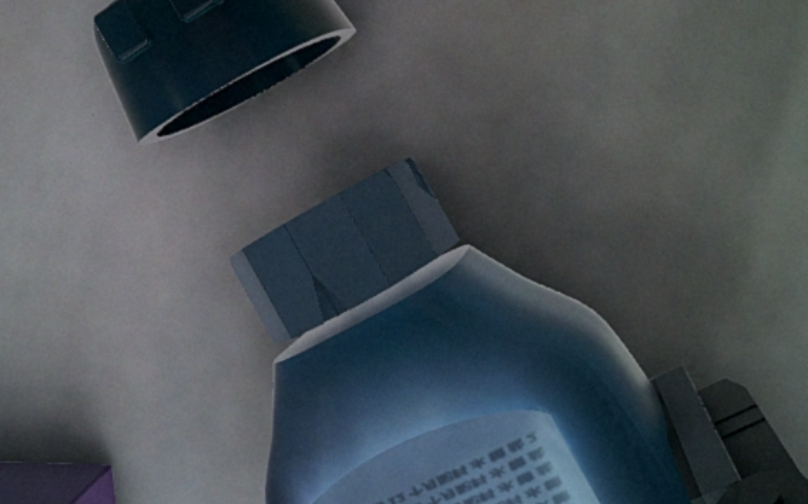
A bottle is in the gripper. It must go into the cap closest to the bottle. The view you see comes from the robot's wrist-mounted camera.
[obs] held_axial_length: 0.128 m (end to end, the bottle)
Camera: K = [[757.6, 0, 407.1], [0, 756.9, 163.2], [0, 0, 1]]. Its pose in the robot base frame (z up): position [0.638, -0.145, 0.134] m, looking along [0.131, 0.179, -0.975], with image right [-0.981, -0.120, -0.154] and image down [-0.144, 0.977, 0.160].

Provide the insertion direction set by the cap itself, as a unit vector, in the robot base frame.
[0.59, -0.81, 0.01]

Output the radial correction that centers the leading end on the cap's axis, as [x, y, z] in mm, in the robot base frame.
[0.9, 0.7, -1.6]

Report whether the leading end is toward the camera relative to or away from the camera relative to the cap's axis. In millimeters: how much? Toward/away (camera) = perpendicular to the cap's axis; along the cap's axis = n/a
Toward, 1.9 mm

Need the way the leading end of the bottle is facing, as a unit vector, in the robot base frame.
[0.61, -0.79, -0.10]

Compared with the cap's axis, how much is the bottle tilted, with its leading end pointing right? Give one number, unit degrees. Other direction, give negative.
1

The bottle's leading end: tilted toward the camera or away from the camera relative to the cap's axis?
Away

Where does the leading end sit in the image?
(322, 205)

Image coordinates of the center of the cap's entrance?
(251, 86)

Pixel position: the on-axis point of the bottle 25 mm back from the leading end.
(394, 336)

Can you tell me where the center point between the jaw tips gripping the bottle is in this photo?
(512, 501)

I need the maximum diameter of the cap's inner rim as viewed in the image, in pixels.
208 px

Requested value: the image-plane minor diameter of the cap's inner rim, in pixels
23 px

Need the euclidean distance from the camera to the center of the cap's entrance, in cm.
13.1 cm

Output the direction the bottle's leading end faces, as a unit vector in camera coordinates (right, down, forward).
[-0.49, -0.87, 0.04]

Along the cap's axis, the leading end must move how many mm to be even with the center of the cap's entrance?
23.2 mm

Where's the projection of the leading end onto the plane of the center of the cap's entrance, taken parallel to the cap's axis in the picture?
(253, 84)

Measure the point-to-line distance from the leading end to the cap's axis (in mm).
2.0 mm
